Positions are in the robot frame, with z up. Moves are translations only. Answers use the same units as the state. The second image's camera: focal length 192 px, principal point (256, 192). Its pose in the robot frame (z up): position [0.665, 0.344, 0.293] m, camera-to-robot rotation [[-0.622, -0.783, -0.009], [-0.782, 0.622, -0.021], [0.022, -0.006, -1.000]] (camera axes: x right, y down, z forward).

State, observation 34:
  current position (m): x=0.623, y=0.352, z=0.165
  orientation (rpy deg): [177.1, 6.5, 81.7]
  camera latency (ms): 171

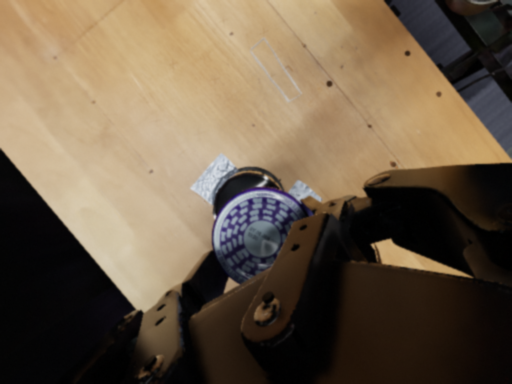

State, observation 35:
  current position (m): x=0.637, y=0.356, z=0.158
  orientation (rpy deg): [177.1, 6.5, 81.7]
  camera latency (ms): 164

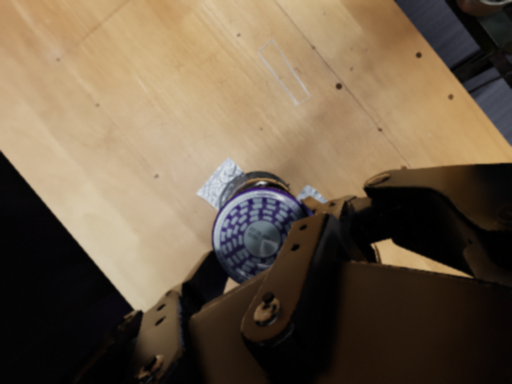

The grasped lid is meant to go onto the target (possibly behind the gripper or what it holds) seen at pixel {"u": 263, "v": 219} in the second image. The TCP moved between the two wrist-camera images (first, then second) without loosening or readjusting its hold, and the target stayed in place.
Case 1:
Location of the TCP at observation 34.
x=0.623, y=0.352, z=0.165
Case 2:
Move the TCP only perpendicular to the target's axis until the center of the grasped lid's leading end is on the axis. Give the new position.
x=0.642, y=0.349, z=0.158
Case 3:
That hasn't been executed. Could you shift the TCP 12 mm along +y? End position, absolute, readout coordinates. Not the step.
x=0.637, y=0.368, z=0.158
